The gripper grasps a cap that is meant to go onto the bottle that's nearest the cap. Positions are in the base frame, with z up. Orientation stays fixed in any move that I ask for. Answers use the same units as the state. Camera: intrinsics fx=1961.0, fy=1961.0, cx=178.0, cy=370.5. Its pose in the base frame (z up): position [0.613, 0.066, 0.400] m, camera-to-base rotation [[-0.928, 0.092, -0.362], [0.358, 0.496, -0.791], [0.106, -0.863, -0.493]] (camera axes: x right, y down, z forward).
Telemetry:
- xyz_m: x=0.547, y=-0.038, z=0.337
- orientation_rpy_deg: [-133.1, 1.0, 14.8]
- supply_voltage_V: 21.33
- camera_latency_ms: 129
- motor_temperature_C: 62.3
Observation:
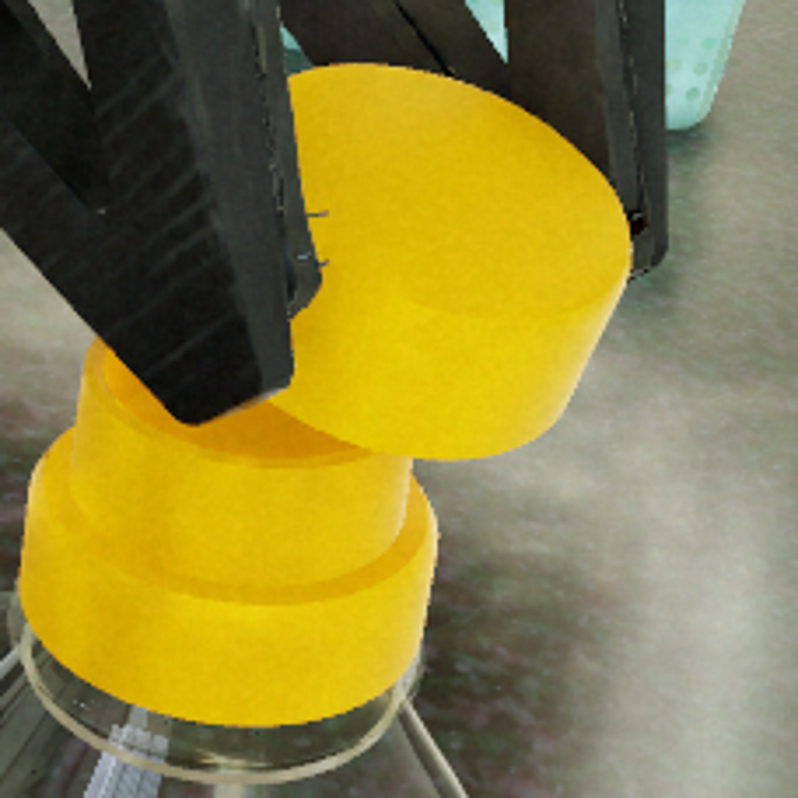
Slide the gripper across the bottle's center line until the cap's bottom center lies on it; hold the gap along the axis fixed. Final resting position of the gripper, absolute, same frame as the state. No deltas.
x=0.555, y=-0.041, z=0.337
